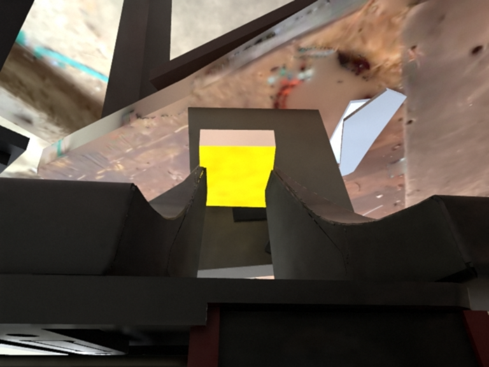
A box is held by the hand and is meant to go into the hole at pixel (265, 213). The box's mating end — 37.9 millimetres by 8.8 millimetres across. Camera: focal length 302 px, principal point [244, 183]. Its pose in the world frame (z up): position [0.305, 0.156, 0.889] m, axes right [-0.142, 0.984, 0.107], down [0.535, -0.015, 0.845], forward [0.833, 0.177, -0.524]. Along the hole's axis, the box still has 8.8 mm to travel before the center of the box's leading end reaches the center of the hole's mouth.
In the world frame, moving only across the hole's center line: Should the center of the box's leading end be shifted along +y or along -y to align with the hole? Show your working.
Move right ≈ 19.1 mm, along [0.00, 0.92, 0.39]
Move farther from the camera ≈ 2.8 mm, along [0.00, 0.39, -0.92]
y: 19.1 × 0.92 + 2.8 × 0.39 = 18.7 mm
Answer: +y
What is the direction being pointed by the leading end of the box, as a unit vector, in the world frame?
[1.00, 0.02, 0.00]
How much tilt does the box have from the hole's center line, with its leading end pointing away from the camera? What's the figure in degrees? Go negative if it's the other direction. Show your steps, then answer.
If it were straight, the box would be seen about 30° from end-on
It's seen about 30° from end-on
Its tail end leans 30 - 30 = 0°
Answer: 0
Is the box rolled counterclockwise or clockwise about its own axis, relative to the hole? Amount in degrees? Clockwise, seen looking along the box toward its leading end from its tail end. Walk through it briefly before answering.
Across its leading end, its midline runs from [201, 198] to [267, 200]
Matched to the hole, that would run from [201, 200] to [267, 197]
So it's rolled about 5° clockwise
Answer: 5° clockwise
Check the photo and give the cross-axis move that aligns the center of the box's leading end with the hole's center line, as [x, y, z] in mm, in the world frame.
[0.0, 18.7, 4.9]
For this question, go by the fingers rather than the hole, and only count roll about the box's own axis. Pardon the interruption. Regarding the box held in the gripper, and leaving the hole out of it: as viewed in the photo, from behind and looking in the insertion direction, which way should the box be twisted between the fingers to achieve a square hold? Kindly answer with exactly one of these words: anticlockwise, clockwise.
clockwise
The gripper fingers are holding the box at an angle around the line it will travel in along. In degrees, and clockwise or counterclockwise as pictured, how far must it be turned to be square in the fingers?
2 degrees, clockwise
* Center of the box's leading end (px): [234, 199]
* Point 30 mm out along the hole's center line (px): [277, 186]
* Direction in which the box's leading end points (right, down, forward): [-0.13, 0.53, 0.84]
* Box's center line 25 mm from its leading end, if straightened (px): [240, 174]
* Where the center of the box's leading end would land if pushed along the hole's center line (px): [233, 206]
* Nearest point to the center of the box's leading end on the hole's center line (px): [268, 206]
